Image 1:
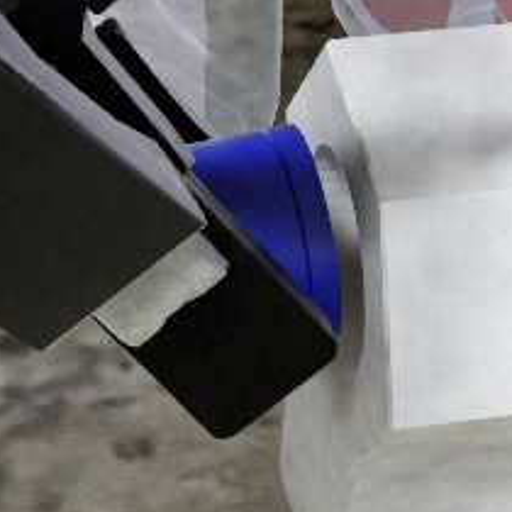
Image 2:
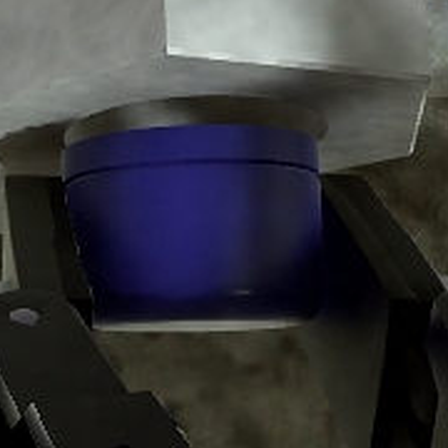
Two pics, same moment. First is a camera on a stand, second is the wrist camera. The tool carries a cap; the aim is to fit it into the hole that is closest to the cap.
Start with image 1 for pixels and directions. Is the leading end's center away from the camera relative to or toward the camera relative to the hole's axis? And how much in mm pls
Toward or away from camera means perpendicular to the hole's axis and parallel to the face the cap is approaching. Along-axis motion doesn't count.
toward, 1 mm

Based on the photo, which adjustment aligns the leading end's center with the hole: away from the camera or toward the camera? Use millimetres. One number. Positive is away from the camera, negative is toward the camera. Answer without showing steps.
1

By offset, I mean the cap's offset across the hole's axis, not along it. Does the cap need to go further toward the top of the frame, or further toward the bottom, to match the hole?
Further toward the bottom

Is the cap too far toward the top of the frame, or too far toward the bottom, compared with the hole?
Too far toward the top

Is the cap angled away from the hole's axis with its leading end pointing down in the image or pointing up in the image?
up

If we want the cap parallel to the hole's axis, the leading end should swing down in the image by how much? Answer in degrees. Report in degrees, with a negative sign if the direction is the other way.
5

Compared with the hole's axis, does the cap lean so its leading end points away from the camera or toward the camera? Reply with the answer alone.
toward
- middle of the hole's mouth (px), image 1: (335, 261)
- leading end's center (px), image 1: (311, 233)
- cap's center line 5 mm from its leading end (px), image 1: (277, 239)
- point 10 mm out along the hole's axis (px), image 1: (266, 268)
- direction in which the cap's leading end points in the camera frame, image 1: [0.95, -0.20, 0.24]
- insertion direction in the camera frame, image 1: [0.96, -0.11, 0.27]
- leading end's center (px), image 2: (187, 150)
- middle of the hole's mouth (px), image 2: (193, 136)
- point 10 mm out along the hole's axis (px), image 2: (197, 211)
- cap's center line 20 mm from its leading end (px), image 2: (194, 310)
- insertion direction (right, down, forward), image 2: [0.01, -0.96, 0.28]
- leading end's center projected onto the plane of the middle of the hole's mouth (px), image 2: (186, 127)
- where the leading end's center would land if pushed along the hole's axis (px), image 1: (332, 230)
